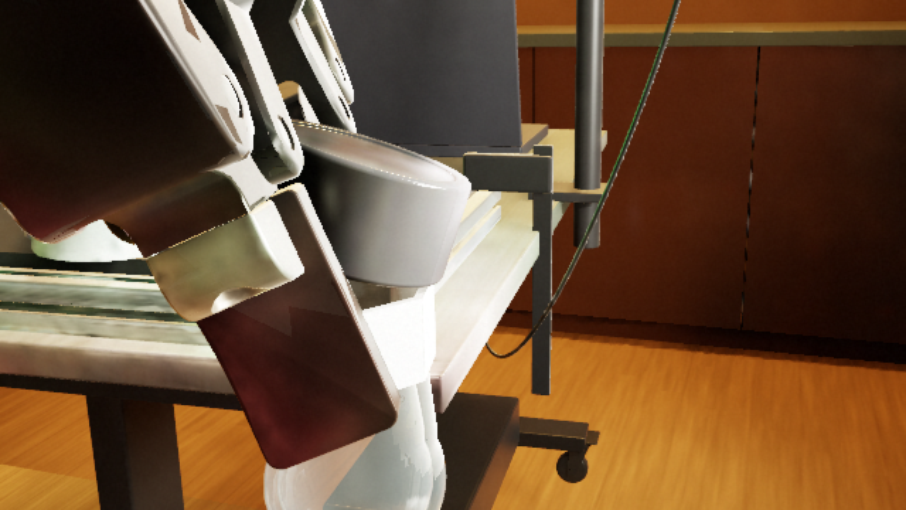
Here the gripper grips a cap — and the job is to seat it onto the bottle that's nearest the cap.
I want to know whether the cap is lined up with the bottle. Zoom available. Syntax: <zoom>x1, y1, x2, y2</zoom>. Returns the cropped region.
<zoom>160, 70, 510, 420</zoom>
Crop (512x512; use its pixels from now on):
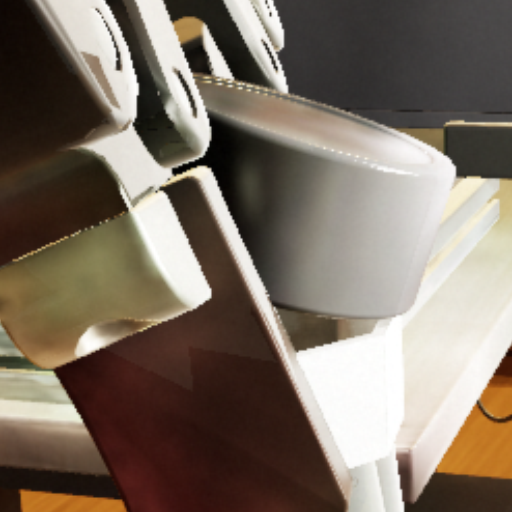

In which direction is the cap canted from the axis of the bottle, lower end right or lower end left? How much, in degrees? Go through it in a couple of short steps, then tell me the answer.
Lower end at [262, 263]
10 mm back along its center line: [285, 178]
If it were straight, that would be at [257, 175]
The difference has a component of 28.5 px right
At about 9.1 px/mm, that's 28.5 / 9.1 = 3.1 mm
Its back end leans asin(3.1 / 10) = 18° that way, so its lower end points left
=> left, 18°

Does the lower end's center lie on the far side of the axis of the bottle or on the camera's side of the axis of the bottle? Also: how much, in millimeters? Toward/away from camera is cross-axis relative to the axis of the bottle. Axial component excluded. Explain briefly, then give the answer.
Lower end at [262, 263], bottle at [267, 316]
Gap along the axis ≈ 5.4 mm
Pushed straight on, it lands at [264, 309]
Its miss has a component of 6.9 px away from the camera
Scale that way ≈ 2.6 px/mm
Offset = 6.9 / 2.6 = 2.7 mm
=> far side, 2.7 mm

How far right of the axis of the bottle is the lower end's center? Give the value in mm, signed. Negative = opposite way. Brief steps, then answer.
Lower end at [262, 263], bottle at [267, 316]
Gap along the axis ≈ 5.4 mm
Pushed straight on, it lands at [264, 309]
Its miss has a component of 2.2 px left
Scale that way ≈ 8.96 px/mm
Offset = 2.2 / 8.96 = 0.2 mm
=> -0.2

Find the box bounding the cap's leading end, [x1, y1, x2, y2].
[105, 210, 412, 323]

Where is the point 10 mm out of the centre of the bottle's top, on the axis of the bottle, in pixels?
[262, 229]

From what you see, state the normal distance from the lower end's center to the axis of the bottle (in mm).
2.7 mm
